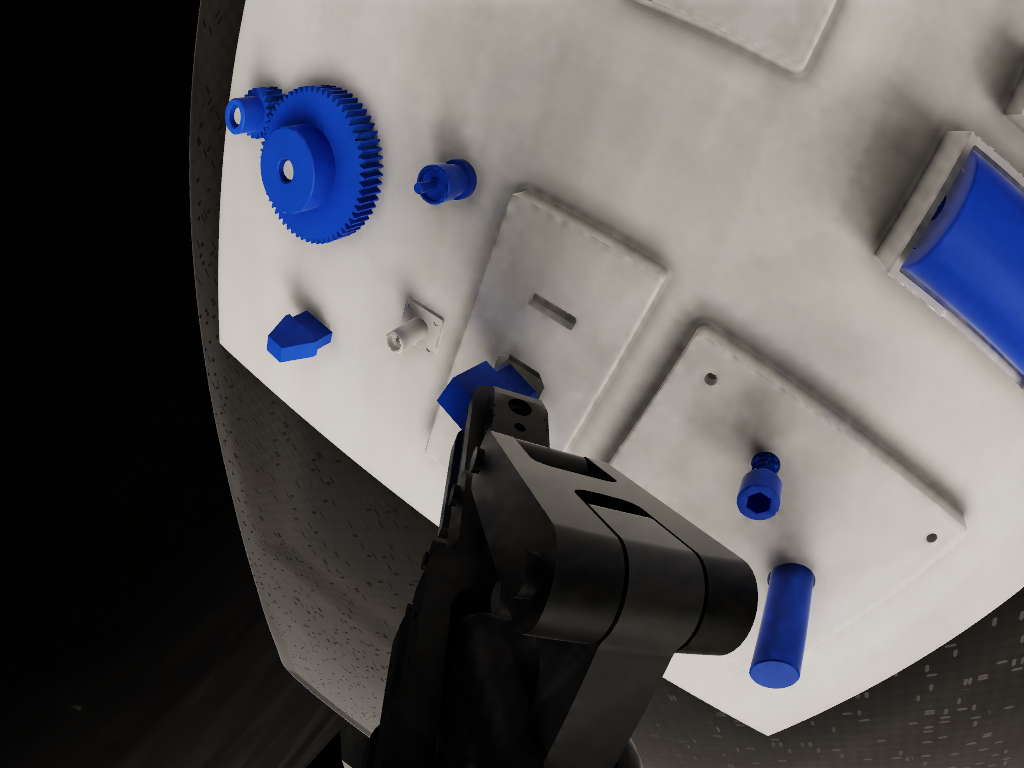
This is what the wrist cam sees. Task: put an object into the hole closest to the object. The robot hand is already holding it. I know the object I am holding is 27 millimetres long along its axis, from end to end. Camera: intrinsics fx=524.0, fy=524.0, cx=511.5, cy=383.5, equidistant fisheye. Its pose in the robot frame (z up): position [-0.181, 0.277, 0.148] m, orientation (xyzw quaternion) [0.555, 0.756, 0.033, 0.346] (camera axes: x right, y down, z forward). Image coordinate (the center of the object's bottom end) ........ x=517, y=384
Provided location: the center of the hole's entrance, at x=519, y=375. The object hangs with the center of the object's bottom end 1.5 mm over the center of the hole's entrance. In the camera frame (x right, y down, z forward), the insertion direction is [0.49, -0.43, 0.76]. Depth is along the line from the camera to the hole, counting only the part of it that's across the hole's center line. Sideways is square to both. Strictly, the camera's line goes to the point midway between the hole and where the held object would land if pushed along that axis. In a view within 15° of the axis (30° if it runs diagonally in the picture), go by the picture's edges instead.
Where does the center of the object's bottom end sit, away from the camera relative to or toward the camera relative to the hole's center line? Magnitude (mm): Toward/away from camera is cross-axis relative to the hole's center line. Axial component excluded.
2.1 mm away
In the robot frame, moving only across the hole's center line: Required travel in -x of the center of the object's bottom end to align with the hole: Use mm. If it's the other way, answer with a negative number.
2.7
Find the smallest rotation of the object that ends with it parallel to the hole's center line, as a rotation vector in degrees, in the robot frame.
[-5, 4, 0]
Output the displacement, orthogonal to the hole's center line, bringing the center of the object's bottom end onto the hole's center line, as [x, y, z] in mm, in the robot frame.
[-2.7, -0.5, 0.0]
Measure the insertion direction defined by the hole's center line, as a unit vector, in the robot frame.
[0.00, 0.00, -1.00]
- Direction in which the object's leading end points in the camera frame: [0.55, -0.34, 0.77]
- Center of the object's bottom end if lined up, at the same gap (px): x=517, y=377
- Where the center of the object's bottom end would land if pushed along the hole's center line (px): x=519, y=382
